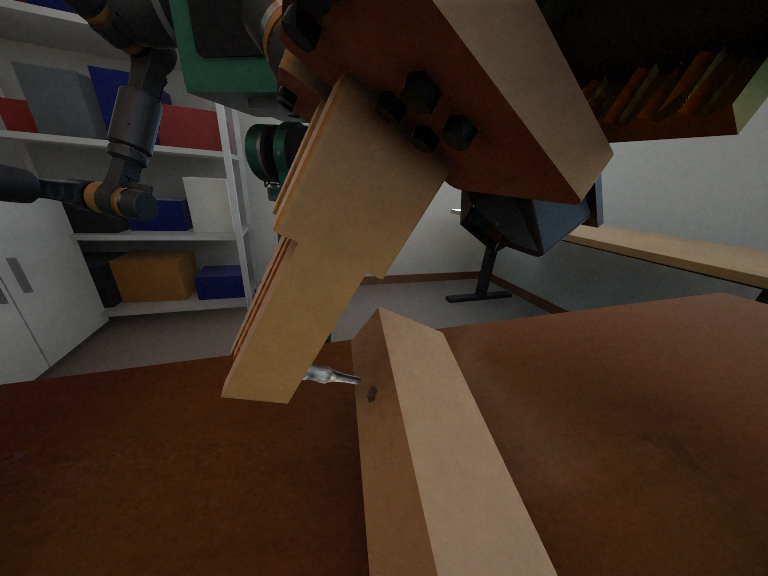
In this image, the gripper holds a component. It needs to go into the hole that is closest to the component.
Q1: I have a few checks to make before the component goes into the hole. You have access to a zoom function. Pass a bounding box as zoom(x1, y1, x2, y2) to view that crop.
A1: zoom(290, 330, 400, 440)
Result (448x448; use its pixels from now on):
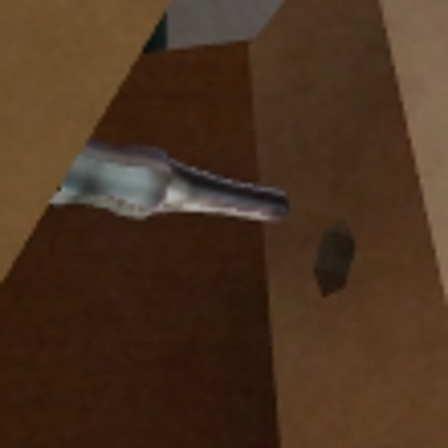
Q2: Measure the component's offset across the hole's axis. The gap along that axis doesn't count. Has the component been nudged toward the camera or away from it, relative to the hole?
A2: Toward it
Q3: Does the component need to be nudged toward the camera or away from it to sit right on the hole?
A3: Away from it
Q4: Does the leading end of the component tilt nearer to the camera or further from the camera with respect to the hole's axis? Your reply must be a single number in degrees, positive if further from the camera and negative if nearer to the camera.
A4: +3
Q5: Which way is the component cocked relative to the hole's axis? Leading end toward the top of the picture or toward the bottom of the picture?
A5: Up
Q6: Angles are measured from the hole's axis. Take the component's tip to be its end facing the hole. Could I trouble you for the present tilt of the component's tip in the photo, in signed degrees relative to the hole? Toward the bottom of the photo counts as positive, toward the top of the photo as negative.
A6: -3°
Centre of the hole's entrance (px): x=334, y=257
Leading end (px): x=283, y=207
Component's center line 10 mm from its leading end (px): x=156, y=184
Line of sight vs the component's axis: 59°
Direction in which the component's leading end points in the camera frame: [0.80, 0.34, 0.50]
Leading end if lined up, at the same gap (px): x=264, y=242
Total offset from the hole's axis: 2.9 mm
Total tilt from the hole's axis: 4°
